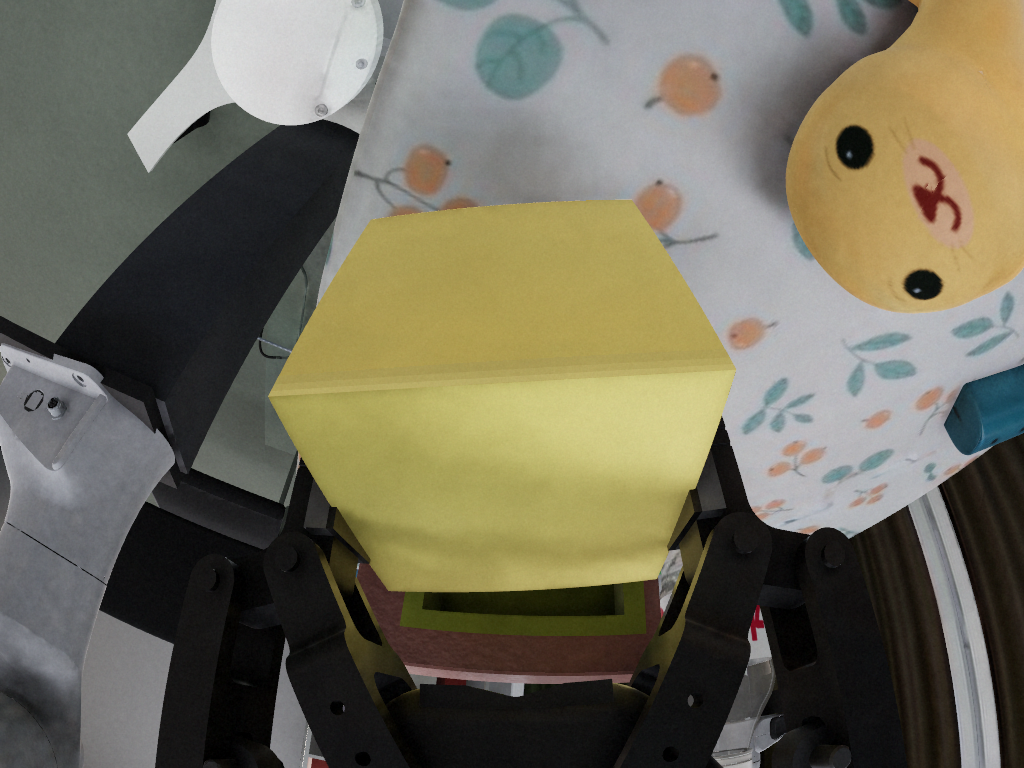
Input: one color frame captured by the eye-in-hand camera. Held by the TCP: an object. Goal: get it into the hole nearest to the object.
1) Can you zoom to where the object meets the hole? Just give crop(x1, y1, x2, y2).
crop(220, 158, 830, 768)
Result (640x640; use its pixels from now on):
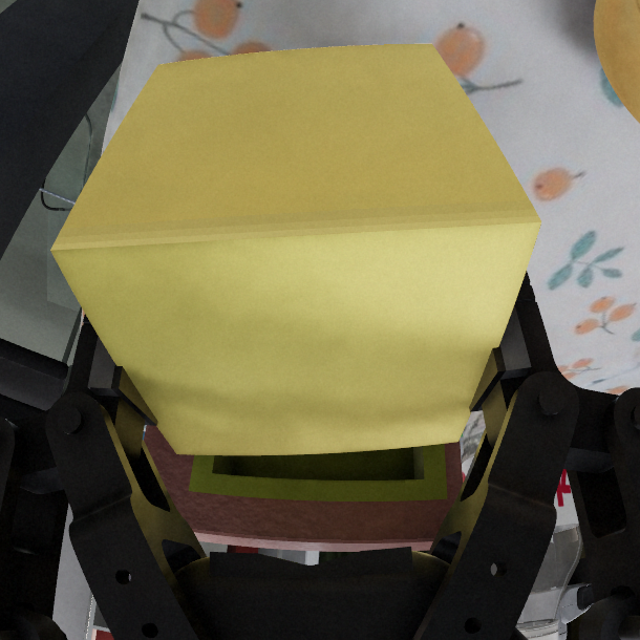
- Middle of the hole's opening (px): [320, 386]
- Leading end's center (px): [313, 342]
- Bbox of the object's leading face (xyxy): [177, 251, 458, 455]
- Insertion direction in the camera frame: [0.08, 0.66, 0.74]
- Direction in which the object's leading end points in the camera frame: [0.07, 0.74, 0.66]
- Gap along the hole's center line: 52 mm
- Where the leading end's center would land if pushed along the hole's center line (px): [322, 408]
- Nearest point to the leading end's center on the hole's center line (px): [311, 315]

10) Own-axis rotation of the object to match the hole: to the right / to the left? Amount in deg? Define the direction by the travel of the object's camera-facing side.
4° left

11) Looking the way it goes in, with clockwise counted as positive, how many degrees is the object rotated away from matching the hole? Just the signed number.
-4

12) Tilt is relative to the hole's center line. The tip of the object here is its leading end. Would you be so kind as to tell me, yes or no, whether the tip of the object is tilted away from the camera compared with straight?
No

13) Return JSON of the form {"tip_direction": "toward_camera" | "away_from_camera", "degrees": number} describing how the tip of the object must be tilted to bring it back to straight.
{"tip_direction": "away_from_camera", "degrees": 6}

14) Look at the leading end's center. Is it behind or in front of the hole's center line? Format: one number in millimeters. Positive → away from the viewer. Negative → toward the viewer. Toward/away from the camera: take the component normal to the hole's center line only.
-9

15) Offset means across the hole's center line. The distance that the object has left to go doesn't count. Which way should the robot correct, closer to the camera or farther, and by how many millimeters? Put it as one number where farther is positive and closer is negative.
+9 mm

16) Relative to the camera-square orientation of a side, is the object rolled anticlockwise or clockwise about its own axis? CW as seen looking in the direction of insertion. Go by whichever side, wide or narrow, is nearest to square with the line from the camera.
Clockwise

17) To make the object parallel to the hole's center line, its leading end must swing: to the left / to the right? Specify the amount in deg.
1° right

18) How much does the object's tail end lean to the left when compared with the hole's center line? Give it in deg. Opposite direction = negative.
-1
